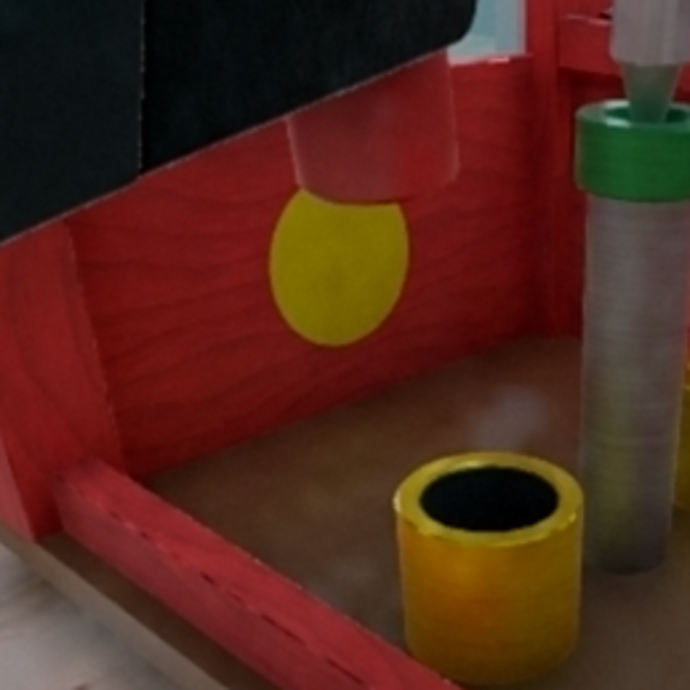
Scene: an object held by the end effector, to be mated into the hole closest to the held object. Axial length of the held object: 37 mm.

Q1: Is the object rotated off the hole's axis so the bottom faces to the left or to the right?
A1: right
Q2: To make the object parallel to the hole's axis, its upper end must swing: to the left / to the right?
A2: right
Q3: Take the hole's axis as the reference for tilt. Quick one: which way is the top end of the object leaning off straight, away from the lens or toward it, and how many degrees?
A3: Toward the lens, 3°
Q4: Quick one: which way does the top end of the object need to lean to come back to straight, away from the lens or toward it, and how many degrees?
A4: Away from the lens, 3°
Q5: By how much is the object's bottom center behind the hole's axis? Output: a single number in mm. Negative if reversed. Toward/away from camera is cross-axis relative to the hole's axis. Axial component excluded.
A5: -0.8
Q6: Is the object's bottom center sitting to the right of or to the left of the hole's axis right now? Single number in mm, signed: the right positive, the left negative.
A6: -9.1
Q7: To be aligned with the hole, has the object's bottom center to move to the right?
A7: yes
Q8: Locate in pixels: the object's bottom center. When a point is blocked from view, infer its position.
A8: [380, 182]
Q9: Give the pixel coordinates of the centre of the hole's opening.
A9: [489, 494]
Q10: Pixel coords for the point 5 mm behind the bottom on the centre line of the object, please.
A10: [372, 122]
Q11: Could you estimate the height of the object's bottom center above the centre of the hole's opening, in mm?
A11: 32.3 mm
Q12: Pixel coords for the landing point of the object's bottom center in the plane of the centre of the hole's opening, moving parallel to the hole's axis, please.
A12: [403, 501]
